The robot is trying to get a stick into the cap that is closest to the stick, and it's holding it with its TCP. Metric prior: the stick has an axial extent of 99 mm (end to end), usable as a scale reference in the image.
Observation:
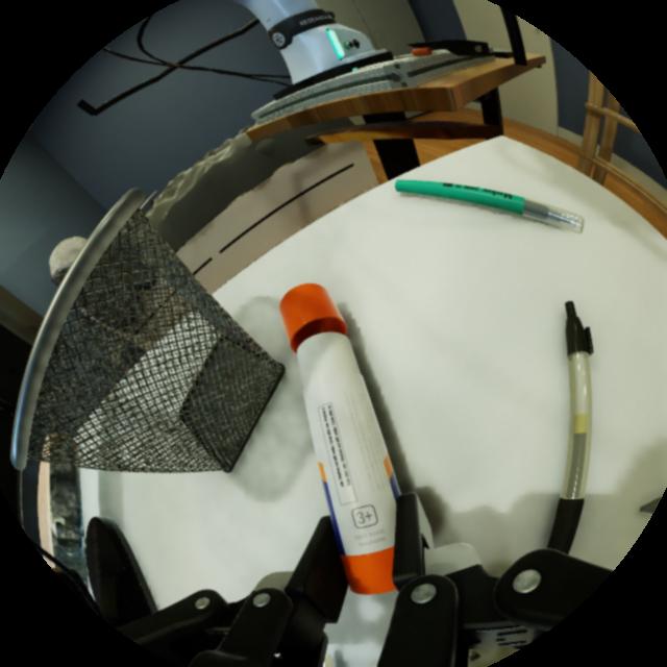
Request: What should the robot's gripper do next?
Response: Tilt the stick's back end 7° right, pivoting on its leading end. Shift the stick 2.8 mm to the near side. Then push it straight in.
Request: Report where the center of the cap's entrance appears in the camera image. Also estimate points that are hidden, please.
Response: [319, 338]
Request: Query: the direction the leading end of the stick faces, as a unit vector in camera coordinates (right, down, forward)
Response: [-0.23, -0.76, 0.61]
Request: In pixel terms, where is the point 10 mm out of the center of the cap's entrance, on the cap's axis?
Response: [326, 355]
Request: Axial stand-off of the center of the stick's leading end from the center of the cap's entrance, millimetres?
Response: 4.8 mm
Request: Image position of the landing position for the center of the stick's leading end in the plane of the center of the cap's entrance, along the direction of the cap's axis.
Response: [320, 341]
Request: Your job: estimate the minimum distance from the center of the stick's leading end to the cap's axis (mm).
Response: 2.8
